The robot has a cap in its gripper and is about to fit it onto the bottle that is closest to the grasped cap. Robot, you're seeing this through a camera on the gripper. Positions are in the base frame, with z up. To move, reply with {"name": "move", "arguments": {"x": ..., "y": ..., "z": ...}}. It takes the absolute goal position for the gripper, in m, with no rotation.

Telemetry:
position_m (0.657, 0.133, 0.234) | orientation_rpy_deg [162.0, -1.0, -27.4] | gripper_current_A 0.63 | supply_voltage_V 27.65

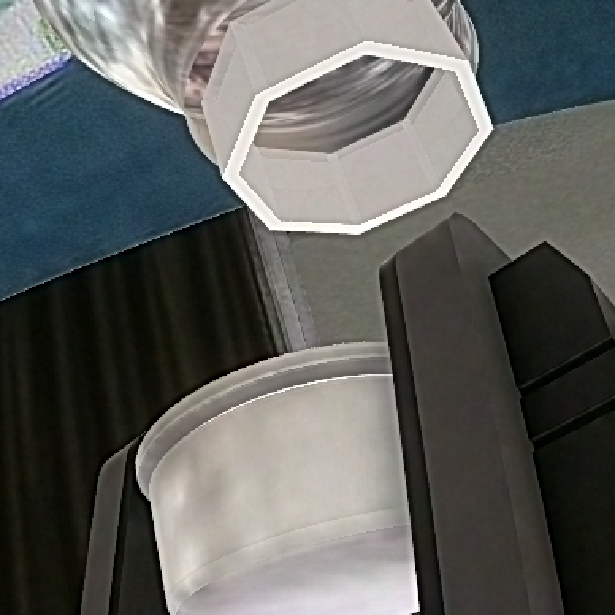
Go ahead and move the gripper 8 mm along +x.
{"name": "move", "arguments": {"x": 0.665, "y": 0.133, "z": 0.234}}
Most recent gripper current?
0.63 A
